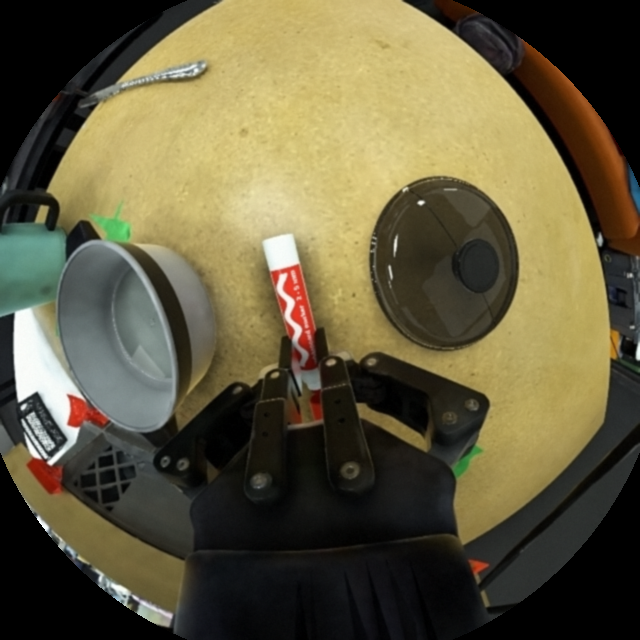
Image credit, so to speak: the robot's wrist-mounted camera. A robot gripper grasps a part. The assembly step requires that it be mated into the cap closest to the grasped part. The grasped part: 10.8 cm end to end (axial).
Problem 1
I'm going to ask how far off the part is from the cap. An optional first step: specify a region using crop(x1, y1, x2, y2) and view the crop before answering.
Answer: crop(270, 340, 370, 440)
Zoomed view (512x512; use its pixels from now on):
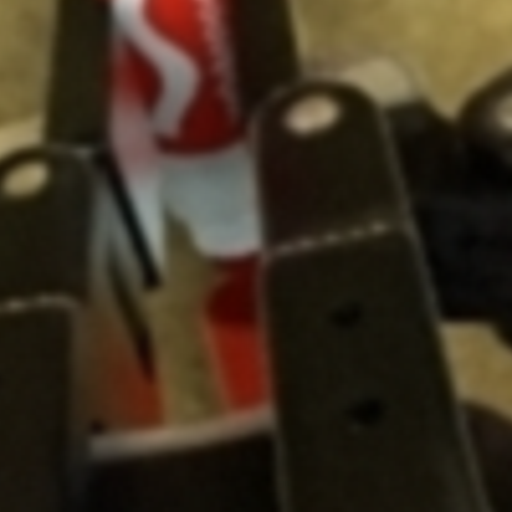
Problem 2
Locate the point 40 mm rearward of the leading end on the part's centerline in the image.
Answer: (183, 30)
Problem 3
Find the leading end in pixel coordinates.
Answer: (256, 287)
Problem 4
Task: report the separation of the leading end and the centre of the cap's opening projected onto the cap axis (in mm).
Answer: 0.5 mm
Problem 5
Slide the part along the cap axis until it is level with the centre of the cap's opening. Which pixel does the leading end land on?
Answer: (256, 290)
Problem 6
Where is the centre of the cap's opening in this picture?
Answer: (259, 296)
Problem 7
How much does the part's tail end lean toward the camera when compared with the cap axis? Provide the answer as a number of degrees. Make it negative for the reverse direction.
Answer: +4
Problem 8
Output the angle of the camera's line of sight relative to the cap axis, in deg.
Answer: 58°
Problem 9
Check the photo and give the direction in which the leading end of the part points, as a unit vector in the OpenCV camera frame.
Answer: [0.22, 0.92, 0.31]
